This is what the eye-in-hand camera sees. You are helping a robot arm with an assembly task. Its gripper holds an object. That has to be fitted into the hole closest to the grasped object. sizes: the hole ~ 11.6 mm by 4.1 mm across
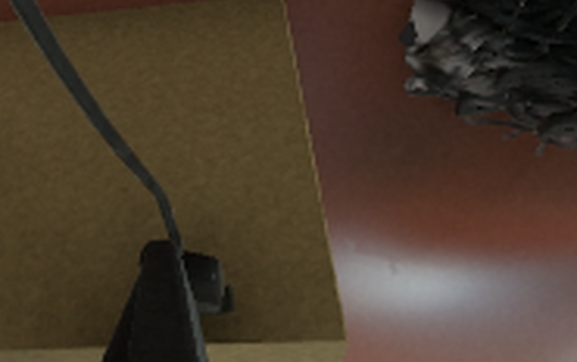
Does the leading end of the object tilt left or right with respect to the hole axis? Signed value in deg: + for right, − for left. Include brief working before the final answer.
Leading end at x=187, y=289
50 mm back along its center line: x=113, y=72
If it were straight, that would be at x=120, y=68
The difference has a component of 7.9 px left
At about 12.2 px/mm, that's 7.9 / 12.2 = 0.6 mm
Its tail end leans asin(0.6 / 50) = 1° that way, so its leading end points right
Final answer: 1
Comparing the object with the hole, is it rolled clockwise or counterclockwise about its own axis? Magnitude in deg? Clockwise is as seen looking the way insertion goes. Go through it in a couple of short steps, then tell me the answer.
Across its leading end, its midline runs from x=152, y=281 to x=224, y=298
Matched to the hole, that would run from x=150, y=291 to x=225, y=287
So it's rolled about 15° clockwise
Final answer: Clockwise, 15°
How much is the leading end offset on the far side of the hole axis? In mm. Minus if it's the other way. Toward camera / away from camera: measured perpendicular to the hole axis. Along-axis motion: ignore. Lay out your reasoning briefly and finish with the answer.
Leading end at x=187, y=289, hole at x=191, y=299
Gap along the axis ≈ 4.0 mm
Pushed straight in, it lands at x=190, y=299
Its miss has a component of 0.9 px away from the camera
Scale that way ≈ 6.78 px/mm
Offset = 0.9 / 6.78 = 0.1 mm
Final answer: 0.1
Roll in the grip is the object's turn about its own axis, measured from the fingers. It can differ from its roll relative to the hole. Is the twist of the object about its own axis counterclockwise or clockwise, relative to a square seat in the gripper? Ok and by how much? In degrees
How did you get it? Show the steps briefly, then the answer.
Across its leading end, its midline runs from x=152, y=281 to x=224, y=298
Square in the fingers, that would run from x=150, y=292 to x=225, y=286
So it's rolled about 17° clockwise
Final answer: Clockwise, 17°
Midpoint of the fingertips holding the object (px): x=169, y=271
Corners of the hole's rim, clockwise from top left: x=153, y=287, x=229, y=284, x=231, y=312, x=153, y=315
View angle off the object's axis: 21°
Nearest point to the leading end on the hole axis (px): x=188, y=290
